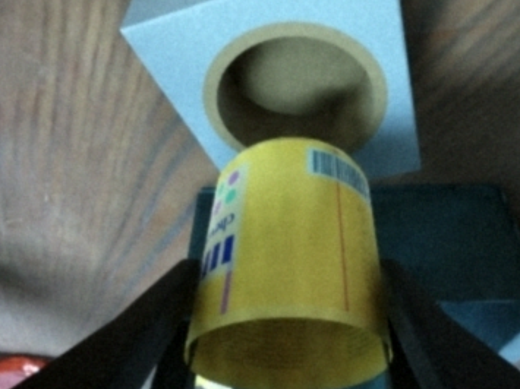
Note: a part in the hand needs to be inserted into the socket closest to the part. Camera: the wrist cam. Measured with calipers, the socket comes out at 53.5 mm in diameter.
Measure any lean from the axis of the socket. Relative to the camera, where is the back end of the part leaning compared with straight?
Toward the camera

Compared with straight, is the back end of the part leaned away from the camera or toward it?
Toward the camera

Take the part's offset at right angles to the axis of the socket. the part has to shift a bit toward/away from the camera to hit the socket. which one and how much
toward, 17.9 mm

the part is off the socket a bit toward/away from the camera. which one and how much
away, 17.9 mm
